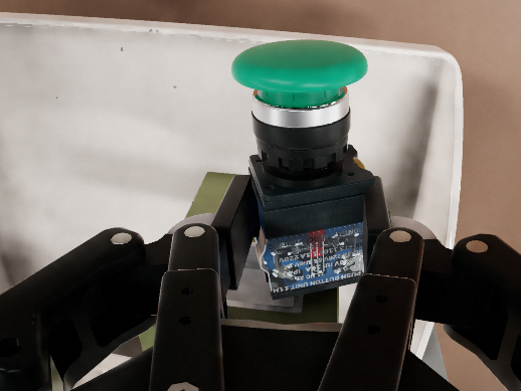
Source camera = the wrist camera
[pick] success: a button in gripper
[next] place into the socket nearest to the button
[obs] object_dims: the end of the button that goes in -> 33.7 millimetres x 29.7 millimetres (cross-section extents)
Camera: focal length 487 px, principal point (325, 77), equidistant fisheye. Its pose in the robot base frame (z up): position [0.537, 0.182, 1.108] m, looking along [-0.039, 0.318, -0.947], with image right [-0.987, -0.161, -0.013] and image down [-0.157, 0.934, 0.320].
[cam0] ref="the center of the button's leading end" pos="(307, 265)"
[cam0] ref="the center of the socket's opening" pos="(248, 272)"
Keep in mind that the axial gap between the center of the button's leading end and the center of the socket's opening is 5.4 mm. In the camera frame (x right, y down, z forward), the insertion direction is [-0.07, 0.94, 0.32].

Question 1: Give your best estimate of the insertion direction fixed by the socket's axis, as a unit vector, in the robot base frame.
[-0.09, 1.00, 0.00]
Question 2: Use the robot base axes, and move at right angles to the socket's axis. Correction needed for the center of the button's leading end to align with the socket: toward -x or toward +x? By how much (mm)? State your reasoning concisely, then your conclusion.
Move to the right ≈ -21.4 mm, along [-0.99, -0.09, -0.08]
Move away from the viewer ≈ 1.2 mm, along [0.08, 0.01, -1.00]
x: -21.4 × -0.99 + 1.2 × 0.08 = 21.3 mm
Final answer: 21.3 mm +x
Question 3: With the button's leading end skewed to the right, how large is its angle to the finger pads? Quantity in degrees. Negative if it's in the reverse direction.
0
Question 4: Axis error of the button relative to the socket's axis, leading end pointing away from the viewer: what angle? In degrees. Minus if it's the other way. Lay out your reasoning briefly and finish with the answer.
If it were straight, the button would be seen about 49° from end-on
It's seen about 50° from end-on
Its tail end leans 50 - 49 = 1° away from the viewer, so its leading end points toward the viewer
Final answer: -1
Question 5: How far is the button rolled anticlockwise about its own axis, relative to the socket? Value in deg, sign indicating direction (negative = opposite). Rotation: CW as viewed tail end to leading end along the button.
19
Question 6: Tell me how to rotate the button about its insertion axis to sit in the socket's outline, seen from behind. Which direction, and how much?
Clockwise, 19 degrees
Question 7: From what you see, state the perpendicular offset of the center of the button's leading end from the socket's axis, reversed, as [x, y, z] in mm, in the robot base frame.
[21.3, 1.9, 0.5]
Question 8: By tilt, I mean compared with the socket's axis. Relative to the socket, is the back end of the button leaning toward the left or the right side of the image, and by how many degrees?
Toward the left side, 5 degrees
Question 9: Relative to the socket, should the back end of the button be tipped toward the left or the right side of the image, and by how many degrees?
Toward the right side, 5 degrees
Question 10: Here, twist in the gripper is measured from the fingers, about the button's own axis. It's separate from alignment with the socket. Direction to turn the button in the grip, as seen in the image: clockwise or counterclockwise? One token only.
clockwise
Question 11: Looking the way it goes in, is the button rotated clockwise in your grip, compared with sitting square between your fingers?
No
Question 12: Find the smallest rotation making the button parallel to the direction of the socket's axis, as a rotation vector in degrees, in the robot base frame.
[-1, 0, -5]
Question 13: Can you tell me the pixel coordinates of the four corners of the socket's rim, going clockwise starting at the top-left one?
(210, 241), (299, 250), (292, 307), (191, 294)
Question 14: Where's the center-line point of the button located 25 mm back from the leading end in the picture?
(305, 208)
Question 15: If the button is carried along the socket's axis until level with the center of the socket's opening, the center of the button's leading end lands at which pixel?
(307, 276)
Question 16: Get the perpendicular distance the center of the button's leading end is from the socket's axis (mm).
21.4
